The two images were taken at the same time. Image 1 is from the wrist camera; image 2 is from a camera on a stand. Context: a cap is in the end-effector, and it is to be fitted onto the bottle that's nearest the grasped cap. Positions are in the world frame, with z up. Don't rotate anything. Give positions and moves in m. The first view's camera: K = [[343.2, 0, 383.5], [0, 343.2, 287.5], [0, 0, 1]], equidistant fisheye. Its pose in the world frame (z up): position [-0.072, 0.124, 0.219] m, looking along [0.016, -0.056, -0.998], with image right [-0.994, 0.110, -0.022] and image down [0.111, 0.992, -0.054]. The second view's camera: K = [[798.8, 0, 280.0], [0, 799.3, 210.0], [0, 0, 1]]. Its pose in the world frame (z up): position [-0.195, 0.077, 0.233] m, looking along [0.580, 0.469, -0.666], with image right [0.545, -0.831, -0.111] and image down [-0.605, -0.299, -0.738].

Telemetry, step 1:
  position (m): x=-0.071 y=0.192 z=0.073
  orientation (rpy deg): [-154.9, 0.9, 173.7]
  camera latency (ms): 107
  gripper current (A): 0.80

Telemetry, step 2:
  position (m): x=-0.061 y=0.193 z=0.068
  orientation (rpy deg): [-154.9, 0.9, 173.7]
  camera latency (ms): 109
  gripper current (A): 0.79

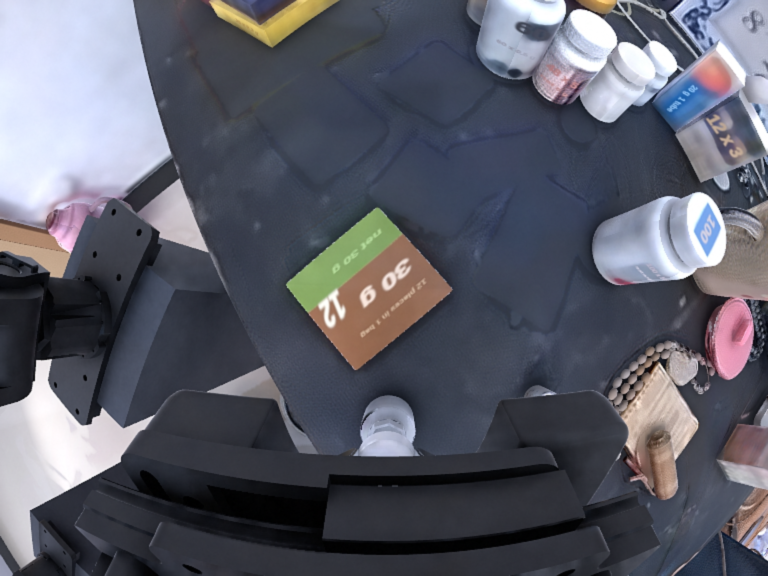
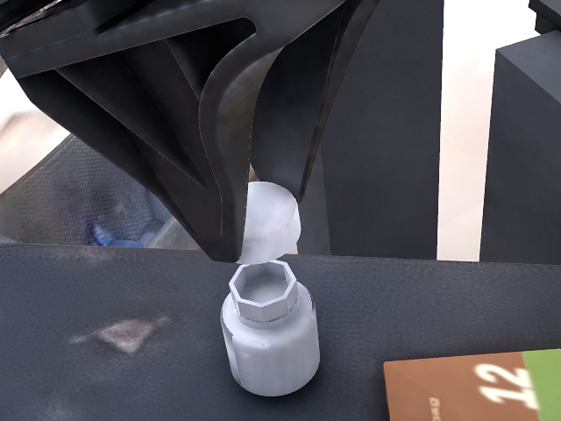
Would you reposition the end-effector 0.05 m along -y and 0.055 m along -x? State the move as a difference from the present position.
x=-0.055 y=-0.050 z=0.000
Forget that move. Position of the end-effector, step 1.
x=-0.071 y=0.192 z=0.073
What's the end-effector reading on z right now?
0.068 m
